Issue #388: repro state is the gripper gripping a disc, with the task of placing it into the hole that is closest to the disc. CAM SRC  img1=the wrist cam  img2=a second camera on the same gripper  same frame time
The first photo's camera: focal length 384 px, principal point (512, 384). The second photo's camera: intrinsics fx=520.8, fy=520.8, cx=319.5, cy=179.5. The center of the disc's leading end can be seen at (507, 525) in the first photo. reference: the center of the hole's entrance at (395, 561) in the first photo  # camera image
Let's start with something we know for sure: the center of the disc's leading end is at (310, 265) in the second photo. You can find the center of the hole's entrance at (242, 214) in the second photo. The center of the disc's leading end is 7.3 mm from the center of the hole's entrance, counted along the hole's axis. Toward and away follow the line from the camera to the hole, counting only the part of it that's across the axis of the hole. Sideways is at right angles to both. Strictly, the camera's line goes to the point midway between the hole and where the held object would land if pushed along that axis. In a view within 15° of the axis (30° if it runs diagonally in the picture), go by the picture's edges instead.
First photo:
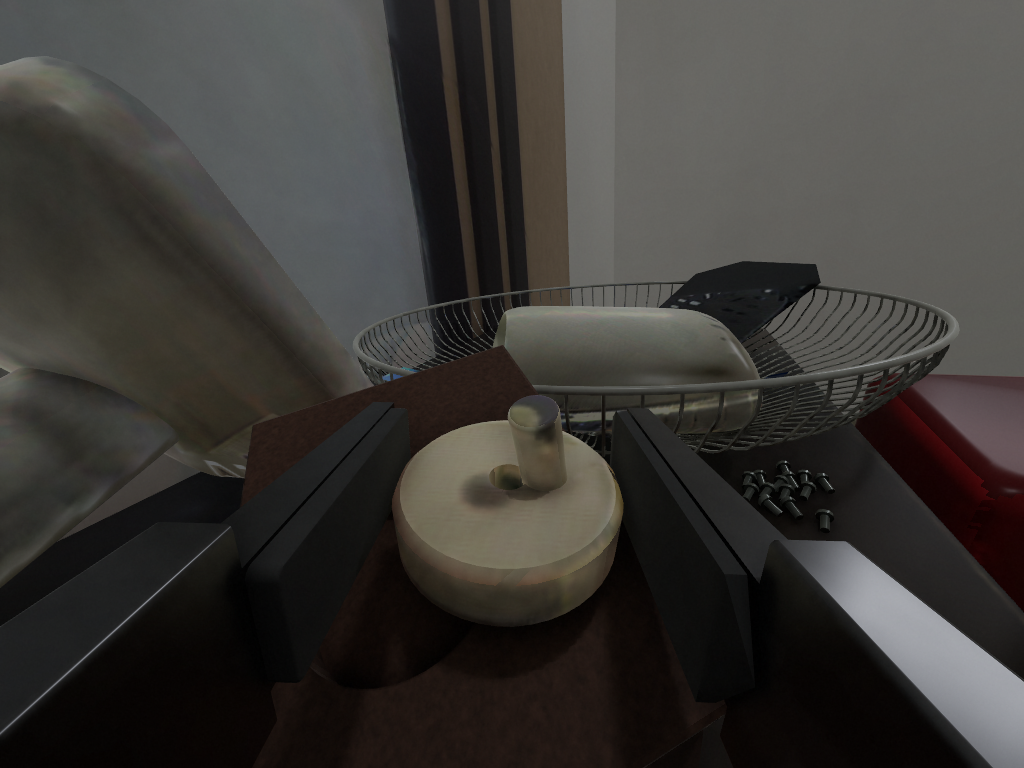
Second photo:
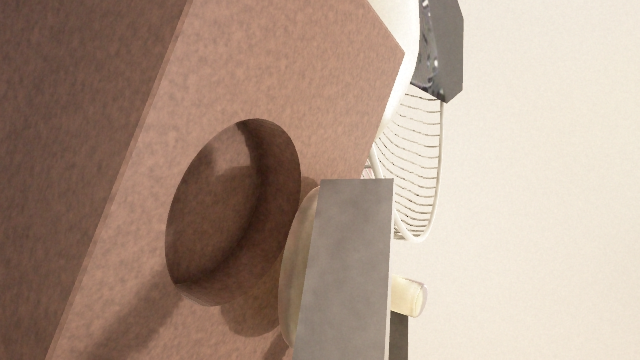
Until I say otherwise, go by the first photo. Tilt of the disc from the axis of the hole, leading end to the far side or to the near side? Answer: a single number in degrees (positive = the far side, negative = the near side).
-10
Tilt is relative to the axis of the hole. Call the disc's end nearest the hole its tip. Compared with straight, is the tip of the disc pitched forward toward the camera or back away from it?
The tip is pitched forward toward the camera.
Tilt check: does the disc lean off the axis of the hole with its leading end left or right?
left
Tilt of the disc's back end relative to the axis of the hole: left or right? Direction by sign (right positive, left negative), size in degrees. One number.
12
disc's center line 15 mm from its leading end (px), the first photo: (508, 464)
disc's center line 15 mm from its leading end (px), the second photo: (369, 276)
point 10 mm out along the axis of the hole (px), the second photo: (278, 228)
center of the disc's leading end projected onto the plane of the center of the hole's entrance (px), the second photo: (287, 255)
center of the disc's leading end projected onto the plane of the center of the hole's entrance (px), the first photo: (511, 543)
